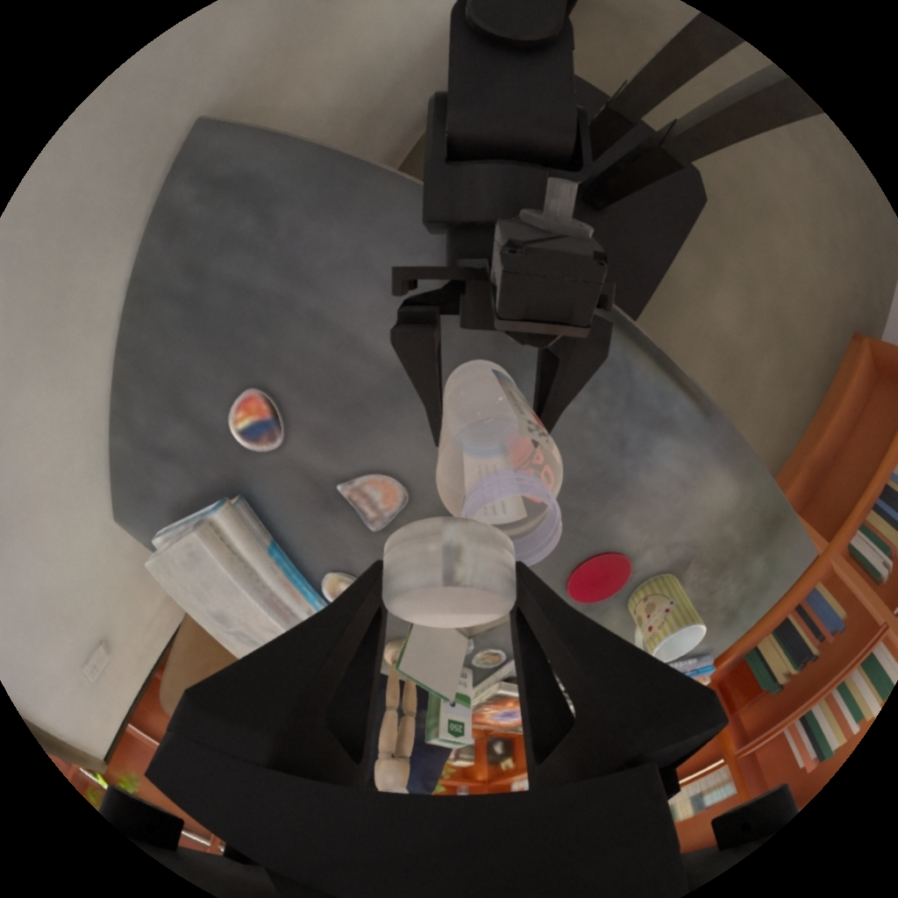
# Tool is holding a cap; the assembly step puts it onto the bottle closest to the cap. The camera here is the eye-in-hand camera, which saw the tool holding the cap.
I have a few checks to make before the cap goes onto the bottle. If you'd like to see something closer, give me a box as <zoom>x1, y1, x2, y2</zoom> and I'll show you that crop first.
<zoom>260, 310, 680, 730</zoom>
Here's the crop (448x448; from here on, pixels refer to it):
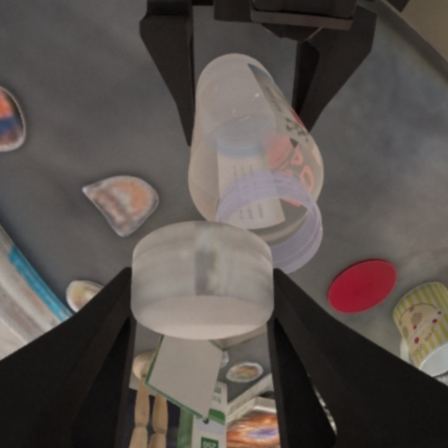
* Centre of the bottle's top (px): [271, 240]
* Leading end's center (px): [202, 258]
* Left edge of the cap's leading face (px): [136, 261]
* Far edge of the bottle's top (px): [272, 278]
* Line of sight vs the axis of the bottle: 39 deg
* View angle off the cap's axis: 59 deg
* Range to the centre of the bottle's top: 12.2 cm
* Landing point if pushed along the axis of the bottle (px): [202, 242]
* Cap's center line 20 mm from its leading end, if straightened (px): [201, 307]
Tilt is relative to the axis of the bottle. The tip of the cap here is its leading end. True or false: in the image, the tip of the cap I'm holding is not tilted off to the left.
True
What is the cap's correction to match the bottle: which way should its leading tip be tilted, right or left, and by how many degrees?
Left, 2 degrees
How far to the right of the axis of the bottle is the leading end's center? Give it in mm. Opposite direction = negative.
-22.2
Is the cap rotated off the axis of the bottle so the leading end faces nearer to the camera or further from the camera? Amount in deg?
Nearer, 18 deg
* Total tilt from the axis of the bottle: 18 deg
